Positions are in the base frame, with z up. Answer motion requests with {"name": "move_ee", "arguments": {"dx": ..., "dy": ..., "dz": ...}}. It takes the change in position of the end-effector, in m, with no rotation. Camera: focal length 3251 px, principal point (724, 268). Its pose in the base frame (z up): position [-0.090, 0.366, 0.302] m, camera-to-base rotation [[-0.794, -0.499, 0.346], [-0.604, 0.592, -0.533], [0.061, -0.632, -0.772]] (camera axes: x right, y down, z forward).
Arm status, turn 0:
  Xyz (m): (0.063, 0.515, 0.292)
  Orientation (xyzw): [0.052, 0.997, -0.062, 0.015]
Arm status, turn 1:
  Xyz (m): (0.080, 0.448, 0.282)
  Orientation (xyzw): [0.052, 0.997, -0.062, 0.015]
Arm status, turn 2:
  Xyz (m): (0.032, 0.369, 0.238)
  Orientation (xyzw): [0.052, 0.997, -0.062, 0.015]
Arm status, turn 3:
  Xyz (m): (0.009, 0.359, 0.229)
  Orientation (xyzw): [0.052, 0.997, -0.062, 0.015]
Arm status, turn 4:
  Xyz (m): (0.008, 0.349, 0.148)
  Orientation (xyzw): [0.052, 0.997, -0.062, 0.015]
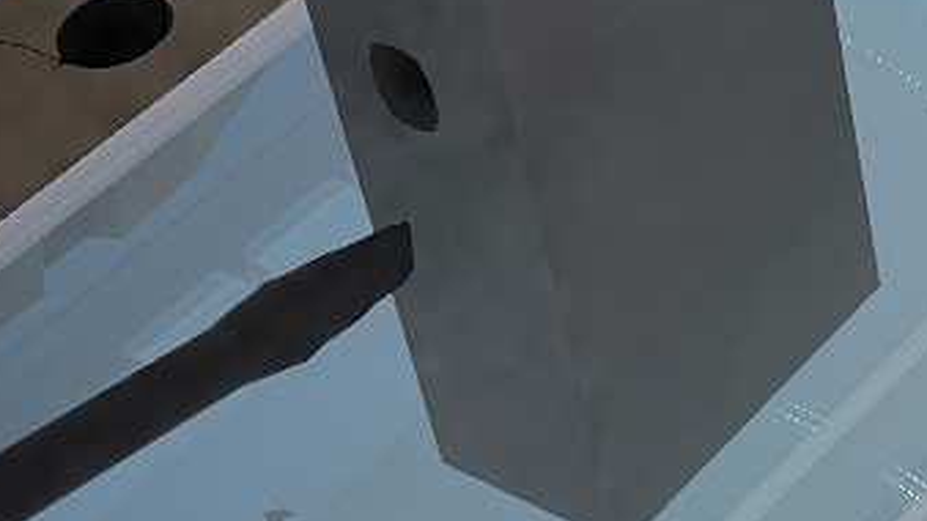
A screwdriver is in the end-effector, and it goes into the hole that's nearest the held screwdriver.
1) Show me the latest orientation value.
[0.052, 0.997, -0.062, 0.015]
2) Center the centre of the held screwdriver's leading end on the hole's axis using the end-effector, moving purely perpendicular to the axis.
{"name": "move_ee", "arguments": {"dx": 0.004, "dy": 0.000, "dz": 0.008}}
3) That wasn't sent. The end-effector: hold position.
{"name": "move_ee", "arguments": {"dx": 0.000, "dy": 0.000, "dz": 0.000}}
